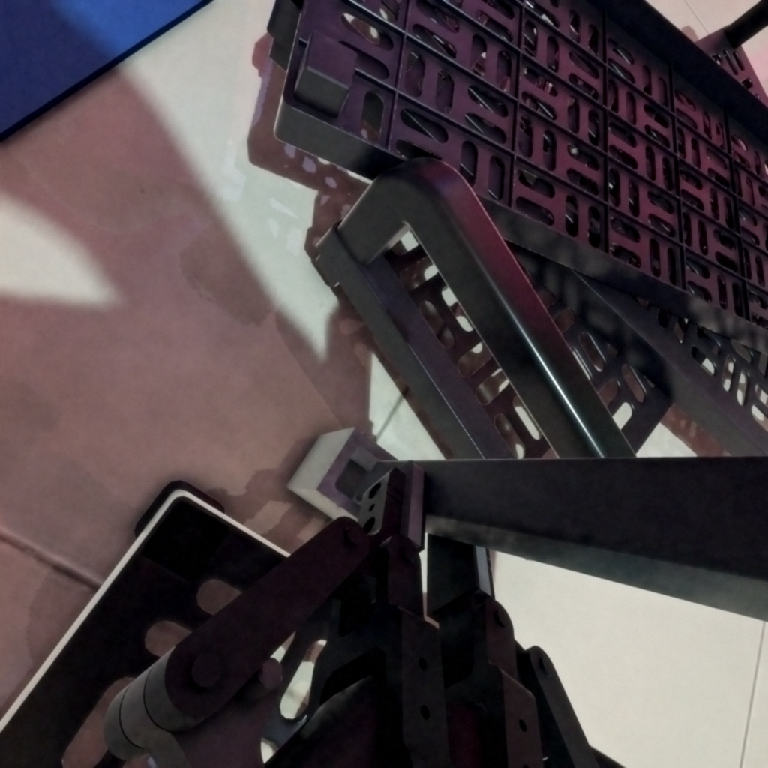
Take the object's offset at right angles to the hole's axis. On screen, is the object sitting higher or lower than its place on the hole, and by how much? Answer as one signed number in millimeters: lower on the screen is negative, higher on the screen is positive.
-5.2 mm

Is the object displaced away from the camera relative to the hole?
Yes
